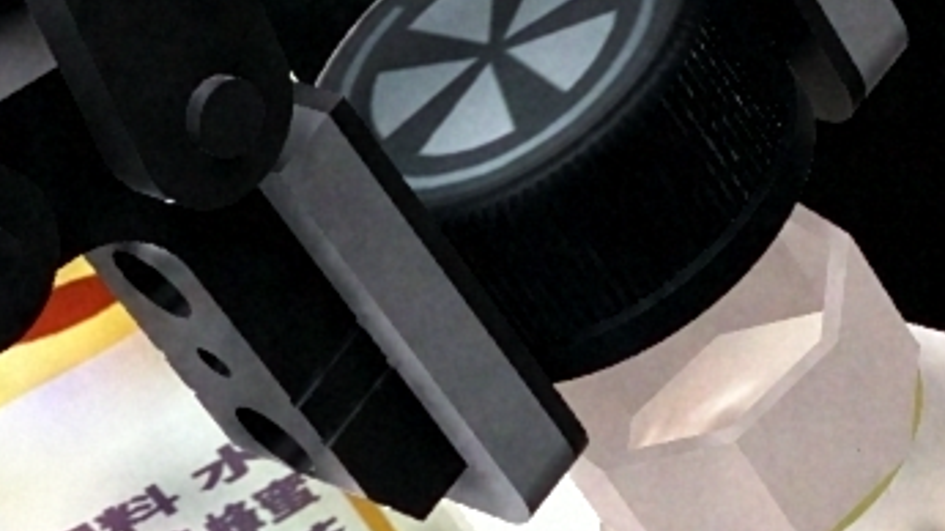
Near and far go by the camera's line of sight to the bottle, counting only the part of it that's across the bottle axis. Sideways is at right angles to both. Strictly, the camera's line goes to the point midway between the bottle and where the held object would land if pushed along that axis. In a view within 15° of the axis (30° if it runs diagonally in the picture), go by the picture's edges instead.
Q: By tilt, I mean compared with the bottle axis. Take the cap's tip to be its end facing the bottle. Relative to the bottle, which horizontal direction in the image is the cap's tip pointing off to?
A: Right
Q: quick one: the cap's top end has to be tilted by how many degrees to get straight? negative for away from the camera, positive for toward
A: +4°
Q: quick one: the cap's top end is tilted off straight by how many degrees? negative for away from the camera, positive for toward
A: -4°
